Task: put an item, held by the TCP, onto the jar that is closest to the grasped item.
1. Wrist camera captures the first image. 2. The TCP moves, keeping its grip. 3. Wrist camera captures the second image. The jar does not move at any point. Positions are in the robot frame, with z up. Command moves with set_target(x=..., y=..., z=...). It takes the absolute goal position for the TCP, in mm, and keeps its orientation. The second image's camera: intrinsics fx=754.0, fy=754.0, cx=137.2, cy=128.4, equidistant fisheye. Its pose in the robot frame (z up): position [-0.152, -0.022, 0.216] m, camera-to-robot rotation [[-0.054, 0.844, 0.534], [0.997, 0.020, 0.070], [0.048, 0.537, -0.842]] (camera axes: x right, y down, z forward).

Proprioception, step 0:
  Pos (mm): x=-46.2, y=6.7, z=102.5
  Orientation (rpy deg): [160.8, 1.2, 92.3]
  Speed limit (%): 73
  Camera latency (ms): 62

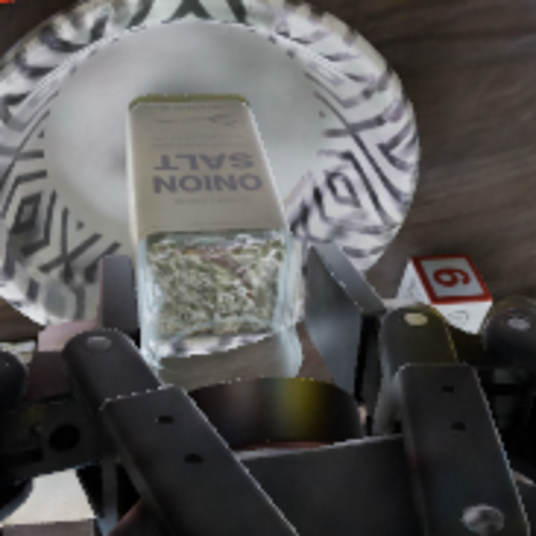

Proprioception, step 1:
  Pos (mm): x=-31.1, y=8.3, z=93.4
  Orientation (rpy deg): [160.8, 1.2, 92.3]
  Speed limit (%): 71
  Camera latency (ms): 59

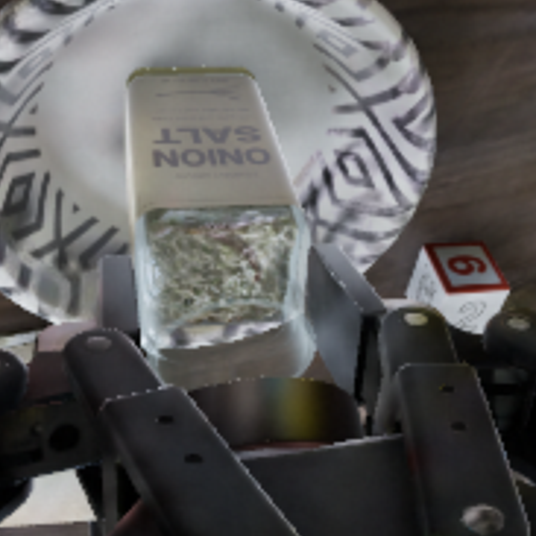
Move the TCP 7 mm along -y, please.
set_target(x=-31.1, y=1.3, z=93.4)
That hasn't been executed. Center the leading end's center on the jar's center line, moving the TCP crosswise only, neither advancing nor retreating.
set_target(x=-20.6, y=11.3, z=93.4)
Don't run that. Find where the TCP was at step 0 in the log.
x=-46.2, y=6.7, z=102.5
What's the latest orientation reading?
[160.8, 1.2, 92.3]
